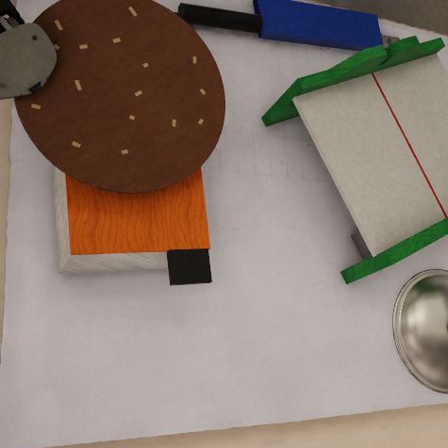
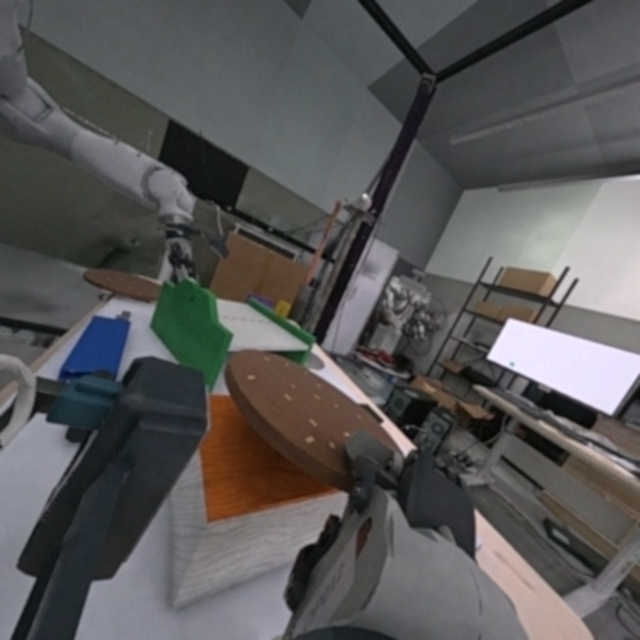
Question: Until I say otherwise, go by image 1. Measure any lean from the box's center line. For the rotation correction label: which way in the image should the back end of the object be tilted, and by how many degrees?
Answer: Left, 7°

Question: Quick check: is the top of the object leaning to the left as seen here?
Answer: No.

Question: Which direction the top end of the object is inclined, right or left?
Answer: It is inclined to the right.

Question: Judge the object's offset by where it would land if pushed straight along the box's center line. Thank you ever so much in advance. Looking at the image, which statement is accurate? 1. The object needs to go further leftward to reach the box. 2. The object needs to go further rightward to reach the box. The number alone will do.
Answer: 2

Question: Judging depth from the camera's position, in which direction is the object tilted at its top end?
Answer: Toward the camera's position

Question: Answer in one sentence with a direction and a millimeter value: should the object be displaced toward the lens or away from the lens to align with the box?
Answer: It should be displaced 14 mm toward the lens.
